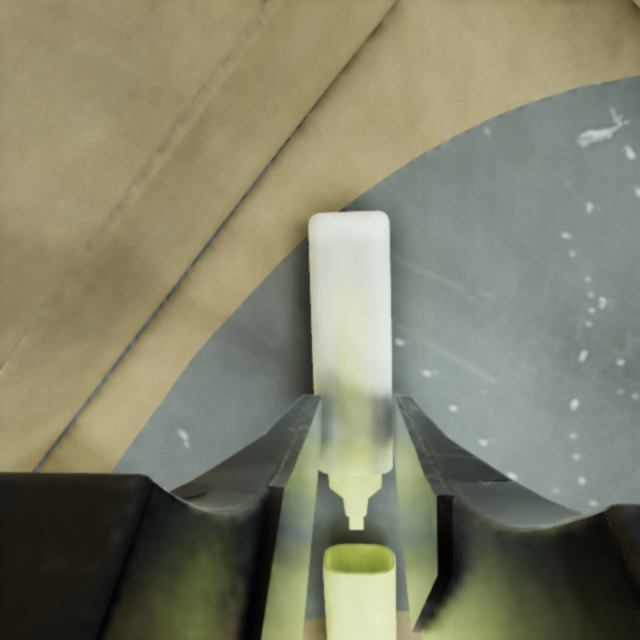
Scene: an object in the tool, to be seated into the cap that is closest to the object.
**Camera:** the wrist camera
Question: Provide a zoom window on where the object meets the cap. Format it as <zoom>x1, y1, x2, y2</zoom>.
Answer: <zoom>260, 410, 480, 630</zoom>
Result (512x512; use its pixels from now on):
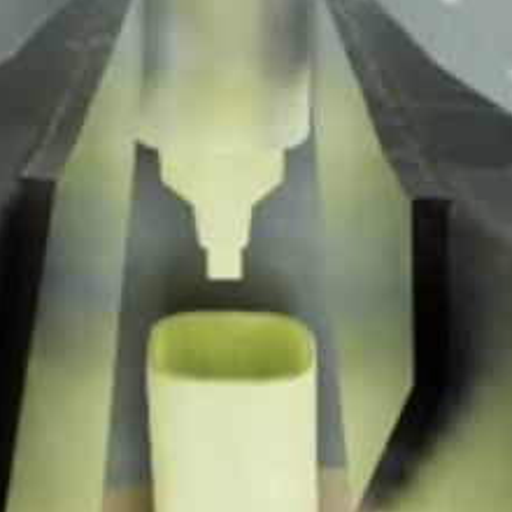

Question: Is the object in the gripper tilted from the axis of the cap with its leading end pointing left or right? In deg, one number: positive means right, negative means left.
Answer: -1

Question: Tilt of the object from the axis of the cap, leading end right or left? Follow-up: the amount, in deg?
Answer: Left, 1 degree

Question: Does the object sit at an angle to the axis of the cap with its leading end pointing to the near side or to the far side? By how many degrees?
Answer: Far side, 1 degree

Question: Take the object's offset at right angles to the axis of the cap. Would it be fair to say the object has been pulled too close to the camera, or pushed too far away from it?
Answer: pulled

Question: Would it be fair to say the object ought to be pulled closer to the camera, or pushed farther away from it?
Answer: pushed
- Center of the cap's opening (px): (230, 345)
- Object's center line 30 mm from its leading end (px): (219, 75)
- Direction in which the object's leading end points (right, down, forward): [0.04, 0.98, 0.20]

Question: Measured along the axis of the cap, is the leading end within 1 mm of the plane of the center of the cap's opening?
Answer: No
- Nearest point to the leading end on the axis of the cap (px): (227, 269)
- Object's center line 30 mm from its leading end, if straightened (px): (217, 73)
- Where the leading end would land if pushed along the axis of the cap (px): (226, 353)
